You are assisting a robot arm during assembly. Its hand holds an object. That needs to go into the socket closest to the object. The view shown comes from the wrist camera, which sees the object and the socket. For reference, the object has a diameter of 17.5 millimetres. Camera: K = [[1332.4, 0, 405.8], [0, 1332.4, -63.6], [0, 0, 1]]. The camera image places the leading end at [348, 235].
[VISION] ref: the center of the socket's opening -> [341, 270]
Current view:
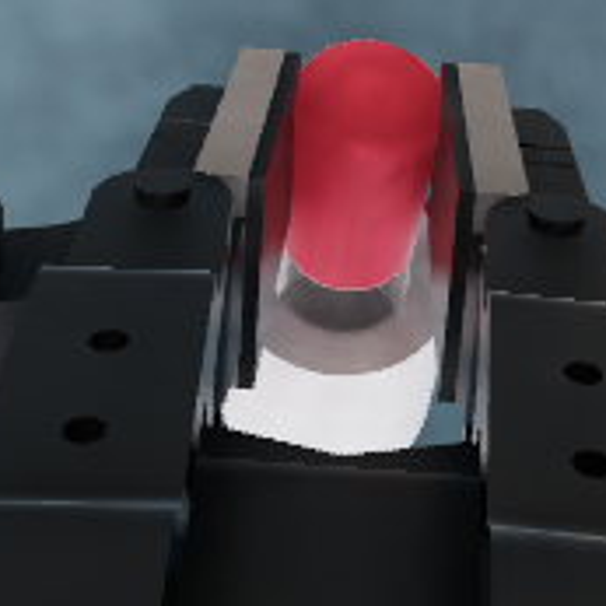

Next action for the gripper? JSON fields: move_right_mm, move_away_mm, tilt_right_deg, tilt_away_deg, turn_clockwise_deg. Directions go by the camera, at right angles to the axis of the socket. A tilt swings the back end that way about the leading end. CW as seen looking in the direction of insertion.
{"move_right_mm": -0.3, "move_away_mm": 0.1, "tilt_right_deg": 0, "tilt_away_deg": 0, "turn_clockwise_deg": 0}
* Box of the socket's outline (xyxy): [272, 213, 408, 332]
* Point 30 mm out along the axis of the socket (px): [360, 129]
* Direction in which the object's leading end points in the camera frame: [-0.12, 0.73, 0.68]
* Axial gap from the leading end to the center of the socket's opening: 8.3 mm
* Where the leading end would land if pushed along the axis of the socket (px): [343, 271]
